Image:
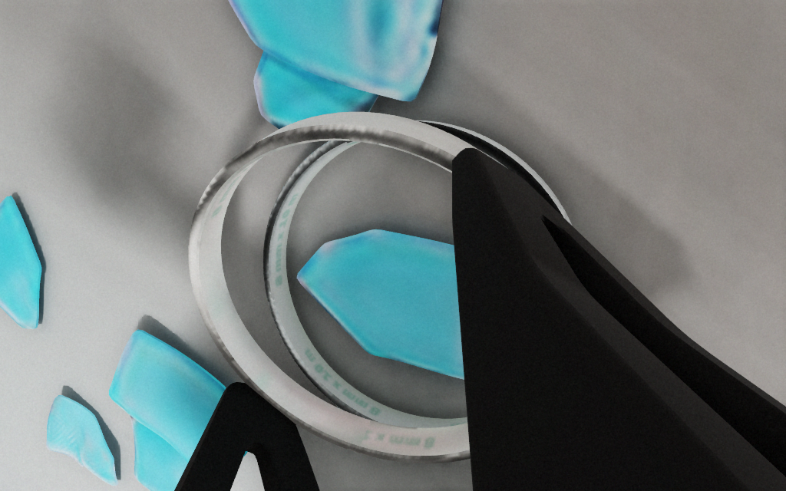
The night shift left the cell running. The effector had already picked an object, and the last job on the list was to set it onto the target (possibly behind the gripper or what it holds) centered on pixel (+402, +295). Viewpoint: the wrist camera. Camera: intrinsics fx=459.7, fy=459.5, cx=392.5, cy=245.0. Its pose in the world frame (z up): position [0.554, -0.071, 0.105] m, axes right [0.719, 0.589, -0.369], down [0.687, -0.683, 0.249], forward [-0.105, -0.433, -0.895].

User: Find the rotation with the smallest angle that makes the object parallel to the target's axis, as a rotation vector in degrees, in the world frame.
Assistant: [-8, -12, 0]
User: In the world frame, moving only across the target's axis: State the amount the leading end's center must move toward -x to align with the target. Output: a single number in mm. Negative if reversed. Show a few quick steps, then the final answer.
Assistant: Move to the right ≈ 2.7 mm, along [0.77, 0.63, 0.00]
Move toward the bottom of the picture ≈ 2.1 mm, along [0.63, -0.77, 0.00]
x: 2.7 × 0.77 + 2.1 × 0.63 = 3.4 mm
Answer: -3.4
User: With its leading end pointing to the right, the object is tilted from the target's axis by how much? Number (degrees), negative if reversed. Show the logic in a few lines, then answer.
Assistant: Leading end at [374, 301]
10 mm back along its center line: [359, 330]
If it were straight, that would be at [354, 319]
The difference has a component of 3.3 px to the right
At about 4.5 px/mm, that's 3.3 / 4.5 = 0.7 mm
Its tail end leans asin(0.7 / 10) = 4° that way, so its leading end points to the left
Answer: -4
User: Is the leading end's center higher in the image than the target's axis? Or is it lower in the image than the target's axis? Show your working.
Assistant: Leading end at [374, 301], target at [402, 295]
Gap along the axis ≈ 10.5 mm
Pushed straight on, it lands at [392, 286]
Its miss has a component of 8.1 px toward the top of the picture
Scale that way ≈ 3.87 px/mm
Offset = 8.1 / 3.87 = 2.1 mm
Answer: higher
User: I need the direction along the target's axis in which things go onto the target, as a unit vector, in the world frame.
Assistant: [0.00, 0.00, -1.00]
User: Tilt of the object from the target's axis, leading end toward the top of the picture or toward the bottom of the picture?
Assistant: up
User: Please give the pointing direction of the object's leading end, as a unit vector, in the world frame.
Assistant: [-0.21, 0.14, -0.97]
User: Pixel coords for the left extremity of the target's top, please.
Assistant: [261, 275]
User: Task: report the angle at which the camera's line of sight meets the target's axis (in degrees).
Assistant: 29 degrees
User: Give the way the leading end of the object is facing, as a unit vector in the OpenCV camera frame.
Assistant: [0.29, -0.48, 0.83]
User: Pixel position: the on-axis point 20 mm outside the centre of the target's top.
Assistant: [368, 330]
